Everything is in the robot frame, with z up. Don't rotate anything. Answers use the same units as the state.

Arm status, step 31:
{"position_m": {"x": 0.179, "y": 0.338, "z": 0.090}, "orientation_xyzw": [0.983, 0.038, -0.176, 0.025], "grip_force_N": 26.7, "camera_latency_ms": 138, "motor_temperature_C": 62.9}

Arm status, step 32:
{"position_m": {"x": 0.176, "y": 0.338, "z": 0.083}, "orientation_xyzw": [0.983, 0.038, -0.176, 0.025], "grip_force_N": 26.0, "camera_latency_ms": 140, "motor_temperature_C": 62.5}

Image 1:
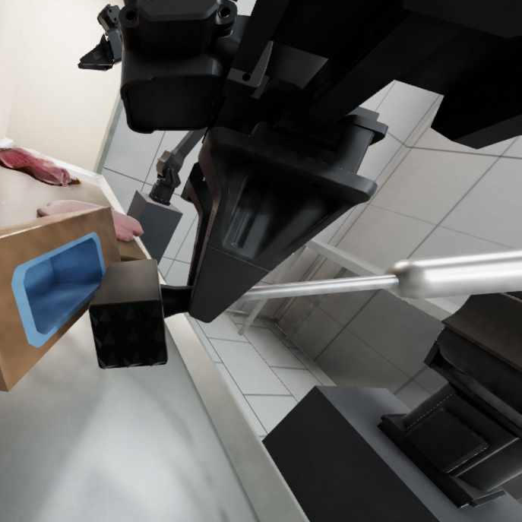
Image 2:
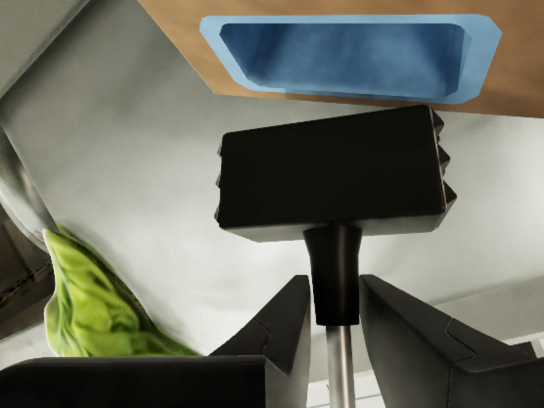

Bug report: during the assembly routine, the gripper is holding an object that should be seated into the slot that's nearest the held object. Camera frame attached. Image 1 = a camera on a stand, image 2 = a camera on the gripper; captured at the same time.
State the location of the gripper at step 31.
{"x": 0.179, "y": 0.338, "z": 0.090}

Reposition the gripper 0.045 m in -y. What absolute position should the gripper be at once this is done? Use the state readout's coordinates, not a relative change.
{"x": 0.176, "y": 0.293, "z": 0.083}

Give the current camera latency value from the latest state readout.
140 ms
